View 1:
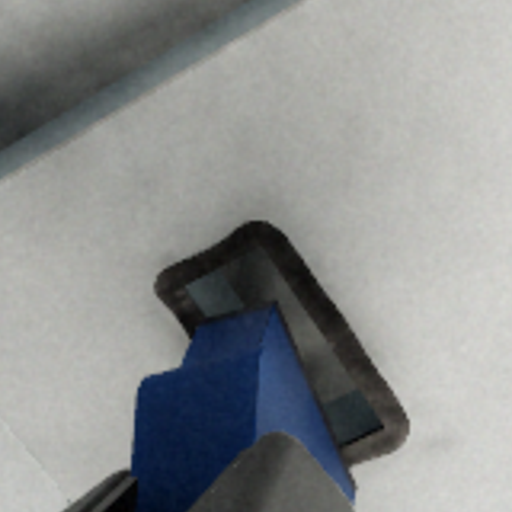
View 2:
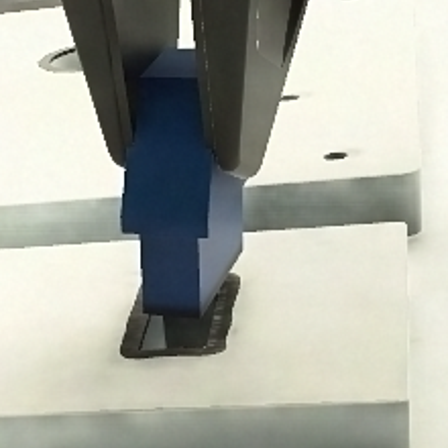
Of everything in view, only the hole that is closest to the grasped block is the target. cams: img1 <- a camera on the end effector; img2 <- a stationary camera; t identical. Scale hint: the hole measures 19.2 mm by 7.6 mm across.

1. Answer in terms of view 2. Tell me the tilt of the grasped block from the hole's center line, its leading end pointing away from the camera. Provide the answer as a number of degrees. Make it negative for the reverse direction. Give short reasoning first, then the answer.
If it were straight, the grasped block would be seen about 68° from end-on
It's seen about 65° from end-on
Its rear end leans 68 - 65 = 3° towards the camera, so its leading end points away from the camera
=> 3

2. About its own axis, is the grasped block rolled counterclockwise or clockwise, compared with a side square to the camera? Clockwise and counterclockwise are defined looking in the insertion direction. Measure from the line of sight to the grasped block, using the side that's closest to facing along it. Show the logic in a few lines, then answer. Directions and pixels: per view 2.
Across its leading end, its midline runs from (166, 278) to (222, 283)
Square to the camera, that would run from (165, 282) to (223, 279)
So it's rolled about 17° clockwise
=> Clockwise

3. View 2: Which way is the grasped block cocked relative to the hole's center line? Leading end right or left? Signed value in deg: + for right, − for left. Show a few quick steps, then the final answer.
Leading end at (194, 281)
20 mm back along its center line: (189, 111)
If it were straight, that would be at (178, 109)
The difference has a component of 10.0 px right
At about 9.49 px/mm, that's 10.0 / 9.49 = 1.1 mm
Its rear end leans asin(1.1 / 20) = 3° that way, so its leading end points left
=> -3

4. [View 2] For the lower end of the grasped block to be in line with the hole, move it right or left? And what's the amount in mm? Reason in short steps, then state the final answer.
Leading end at (194, 281), hole at (181, 313)
Gap along the axis ≈ 3.0 mm
Pushed straight in, it lands at (196, 305)
Its miss has a component of 16.0 px right
Scale that way ≈ 8.93 px/mm
Offset = 16.0 / 8.93 = 1.8 mm
=> 1.8 mm left

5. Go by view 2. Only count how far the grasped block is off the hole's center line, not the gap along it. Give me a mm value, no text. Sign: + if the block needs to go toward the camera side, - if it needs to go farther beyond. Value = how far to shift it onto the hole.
1.9

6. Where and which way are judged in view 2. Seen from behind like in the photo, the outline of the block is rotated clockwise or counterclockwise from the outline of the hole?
clockwise

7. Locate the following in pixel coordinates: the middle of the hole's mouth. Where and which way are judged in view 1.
(286, 359)

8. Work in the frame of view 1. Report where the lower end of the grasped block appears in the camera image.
(280, 406)

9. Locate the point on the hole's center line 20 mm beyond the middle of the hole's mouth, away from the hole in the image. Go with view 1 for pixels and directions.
(260, 509)

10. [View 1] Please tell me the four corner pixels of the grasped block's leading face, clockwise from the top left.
(199, 319), (276, 298), (357, 488), (284, 504)

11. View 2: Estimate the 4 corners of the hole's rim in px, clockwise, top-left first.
(158, 282), (222, 278), (207, 347), (137, 350)

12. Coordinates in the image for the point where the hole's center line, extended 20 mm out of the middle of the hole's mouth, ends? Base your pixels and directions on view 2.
(165, 143)

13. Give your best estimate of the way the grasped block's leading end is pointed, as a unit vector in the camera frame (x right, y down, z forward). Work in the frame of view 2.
[0.13, 0.85, 0.52]

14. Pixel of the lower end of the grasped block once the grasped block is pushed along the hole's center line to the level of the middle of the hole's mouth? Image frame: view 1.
(284, 386)
